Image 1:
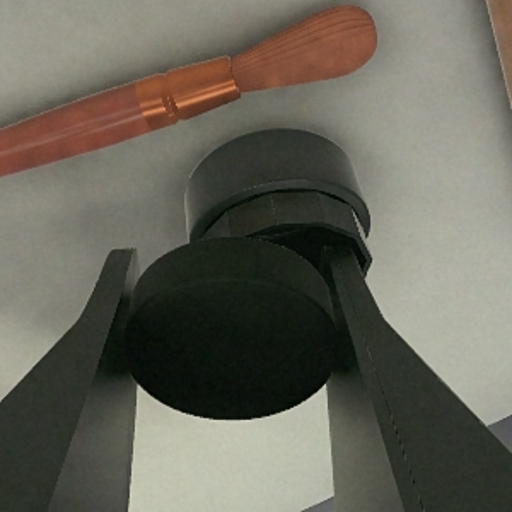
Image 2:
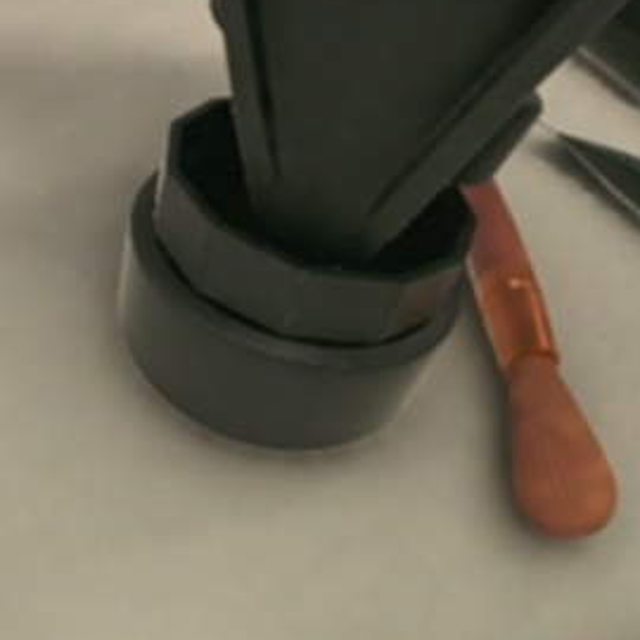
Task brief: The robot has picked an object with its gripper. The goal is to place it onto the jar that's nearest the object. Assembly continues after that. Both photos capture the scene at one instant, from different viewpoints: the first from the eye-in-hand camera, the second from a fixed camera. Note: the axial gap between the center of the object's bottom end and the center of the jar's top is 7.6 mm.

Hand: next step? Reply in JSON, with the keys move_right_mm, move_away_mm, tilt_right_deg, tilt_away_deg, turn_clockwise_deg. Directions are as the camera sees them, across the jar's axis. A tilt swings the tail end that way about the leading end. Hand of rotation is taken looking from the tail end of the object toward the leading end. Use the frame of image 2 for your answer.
{"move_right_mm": 0.5, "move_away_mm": -14.8, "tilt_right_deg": -14, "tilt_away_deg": -5, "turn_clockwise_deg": 0}
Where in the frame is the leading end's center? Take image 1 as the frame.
(230, 313)
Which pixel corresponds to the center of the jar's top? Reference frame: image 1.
(287, 276)
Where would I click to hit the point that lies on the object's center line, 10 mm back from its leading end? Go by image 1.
(231, 346)
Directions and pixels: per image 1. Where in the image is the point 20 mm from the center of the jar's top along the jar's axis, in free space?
(302, 350)
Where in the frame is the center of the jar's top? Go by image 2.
(327, 172)
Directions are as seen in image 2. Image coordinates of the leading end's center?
(355, 79)
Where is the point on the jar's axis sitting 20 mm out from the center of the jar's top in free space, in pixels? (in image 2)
(378, 26)
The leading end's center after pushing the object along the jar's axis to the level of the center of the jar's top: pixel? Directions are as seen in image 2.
(340, 125)
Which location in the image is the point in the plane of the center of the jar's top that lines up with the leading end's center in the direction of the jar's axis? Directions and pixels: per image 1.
(227, 286)
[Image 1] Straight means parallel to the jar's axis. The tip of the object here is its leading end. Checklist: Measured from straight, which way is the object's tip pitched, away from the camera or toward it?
The tip is pitched 14° away from the camera.
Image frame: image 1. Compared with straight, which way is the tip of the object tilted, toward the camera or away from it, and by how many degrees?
Away from the camera, 14°
